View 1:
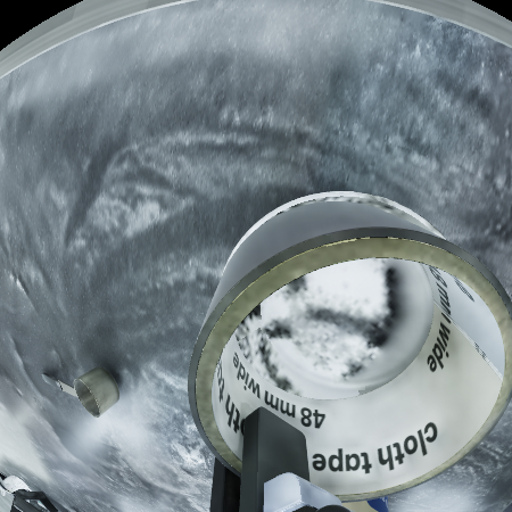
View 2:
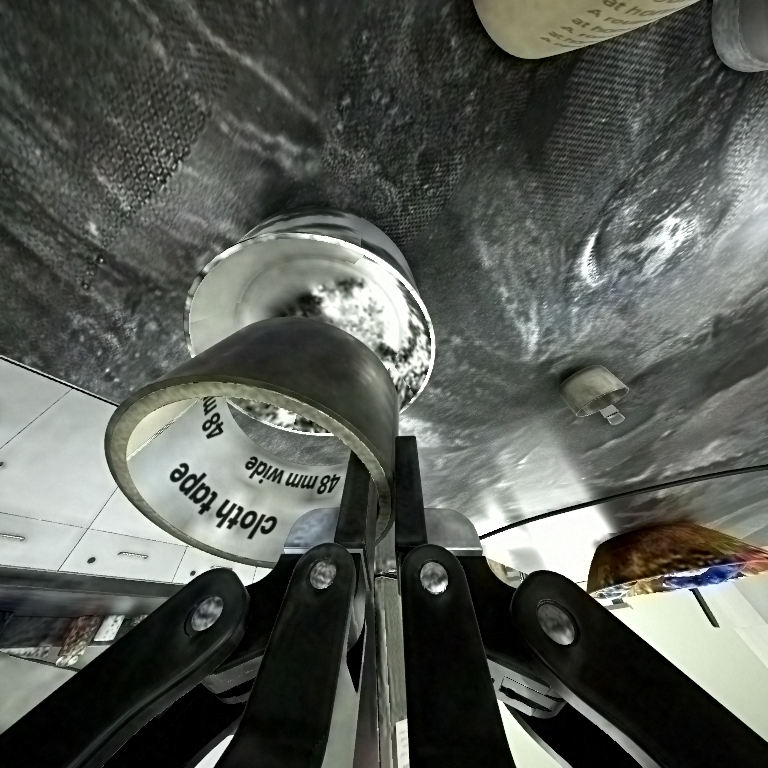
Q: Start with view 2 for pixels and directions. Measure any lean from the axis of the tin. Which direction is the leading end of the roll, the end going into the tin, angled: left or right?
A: right
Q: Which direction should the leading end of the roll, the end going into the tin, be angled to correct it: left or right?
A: left
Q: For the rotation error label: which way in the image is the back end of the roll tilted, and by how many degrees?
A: Left, 10°
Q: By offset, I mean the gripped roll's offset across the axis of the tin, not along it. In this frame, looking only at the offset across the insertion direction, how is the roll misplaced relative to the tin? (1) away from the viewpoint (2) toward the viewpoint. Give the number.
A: 1
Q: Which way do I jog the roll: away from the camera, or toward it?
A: toward
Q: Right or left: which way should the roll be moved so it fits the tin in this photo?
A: right
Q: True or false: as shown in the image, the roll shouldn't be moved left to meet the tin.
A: True
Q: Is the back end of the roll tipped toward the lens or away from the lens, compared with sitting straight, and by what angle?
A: Toward the lens, 10°
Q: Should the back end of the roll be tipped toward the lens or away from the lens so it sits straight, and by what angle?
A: Away from the lens, 10°
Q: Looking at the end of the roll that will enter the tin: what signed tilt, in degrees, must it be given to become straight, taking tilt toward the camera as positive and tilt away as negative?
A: 10°
